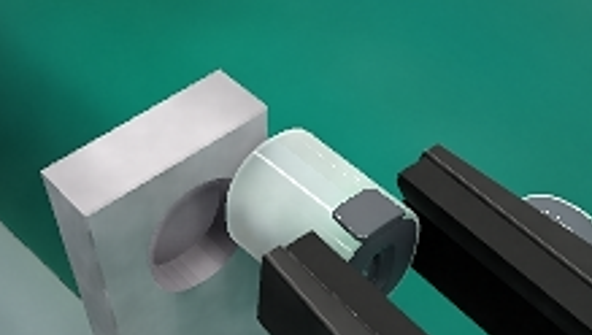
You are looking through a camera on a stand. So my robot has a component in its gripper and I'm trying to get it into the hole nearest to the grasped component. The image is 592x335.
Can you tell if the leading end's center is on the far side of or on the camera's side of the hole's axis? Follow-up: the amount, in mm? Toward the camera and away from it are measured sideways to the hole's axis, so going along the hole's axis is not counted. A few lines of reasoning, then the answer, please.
Leading end at [270, 188], hole at [199, 237]
Gap along the axis ≈ 0.3 mm
Pushed straight in, it lands at [269, 187]
Its miss has a component of 21.7 px away from the camera
Scale that way ≈ 2.46 px/mm
Offset = 21.7 / 2.46 = 8.8 mm
=> Far side, 8.8 mm

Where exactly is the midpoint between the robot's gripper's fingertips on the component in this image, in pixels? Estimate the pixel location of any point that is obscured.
[353, 239]

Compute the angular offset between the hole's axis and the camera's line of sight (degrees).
54°

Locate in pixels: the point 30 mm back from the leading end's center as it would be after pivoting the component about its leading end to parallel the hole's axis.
[358, 261]
